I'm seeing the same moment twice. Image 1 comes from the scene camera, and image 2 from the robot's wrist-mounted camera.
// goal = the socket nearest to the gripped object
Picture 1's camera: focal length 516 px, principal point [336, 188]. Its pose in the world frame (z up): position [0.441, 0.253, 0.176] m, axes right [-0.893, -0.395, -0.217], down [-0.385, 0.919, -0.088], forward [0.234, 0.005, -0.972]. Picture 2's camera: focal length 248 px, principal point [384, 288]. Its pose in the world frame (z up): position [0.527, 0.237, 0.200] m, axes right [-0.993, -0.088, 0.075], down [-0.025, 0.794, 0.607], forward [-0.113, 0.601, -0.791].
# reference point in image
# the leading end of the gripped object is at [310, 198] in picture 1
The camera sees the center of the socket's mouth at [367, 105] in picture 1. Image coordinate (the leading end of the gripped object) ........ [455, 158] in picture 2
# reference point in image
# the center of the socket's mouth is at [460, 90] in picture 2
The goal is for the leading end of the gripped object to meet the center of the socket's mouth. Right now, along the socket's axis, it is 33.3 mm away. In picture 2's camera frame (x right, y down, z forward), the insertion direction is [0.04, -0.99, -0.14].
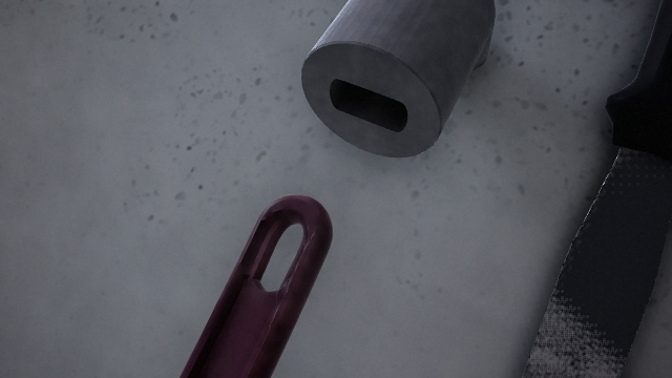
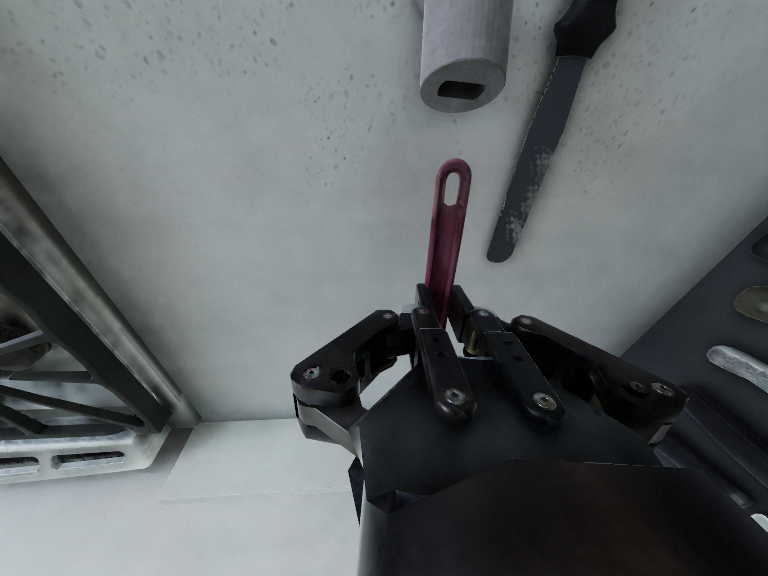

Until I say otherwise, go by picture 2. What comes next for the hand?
Tilt the gripped object's rear end 3° to the right and 14° nearer to the camera, pivoting on its leading end. Twist it 13° clockwise, as seen from its rear end. Then push it straight in.
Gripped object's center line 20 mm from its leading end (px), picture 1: [275, 272]
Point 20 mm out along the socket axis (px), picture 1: [335, 158]
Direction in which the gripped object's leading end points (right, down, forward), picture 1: [0.40, -0.88, 0.25]
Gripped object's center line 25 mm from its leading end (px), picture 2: [449, 206]
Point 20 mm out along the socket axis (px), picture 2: [457, 131]
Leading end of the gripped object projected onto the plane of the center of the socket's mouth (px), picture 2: [460, 90]
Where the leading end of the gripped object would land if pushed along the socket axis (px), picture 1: [367, 105]
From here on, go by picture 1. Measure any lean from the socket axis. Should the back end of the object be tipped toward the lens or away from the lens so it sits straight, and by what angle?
Toward the lens, 13°
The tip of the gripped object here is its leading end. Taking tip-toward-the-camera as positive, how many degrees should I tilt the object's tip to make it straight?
-13 degrees
